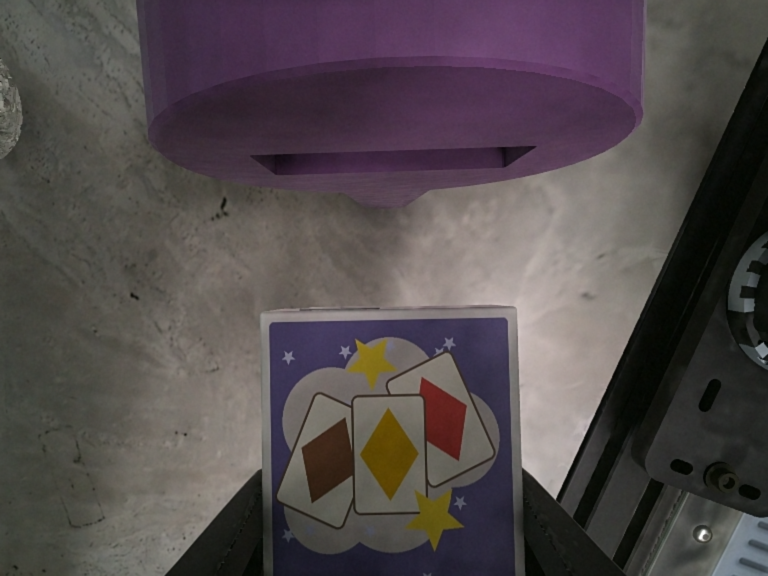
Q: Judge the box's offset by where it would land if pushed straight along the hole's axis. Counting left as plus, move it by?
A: -2 mm
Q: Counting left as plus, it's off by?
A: 2 mm
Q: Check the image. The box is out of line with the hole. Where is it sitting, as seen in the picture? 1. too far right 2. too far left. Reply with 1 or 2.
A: 2
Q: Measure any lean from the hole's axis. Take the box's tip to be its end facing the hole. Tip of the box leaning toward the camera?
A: No
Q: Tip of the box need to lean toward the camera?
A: Yes
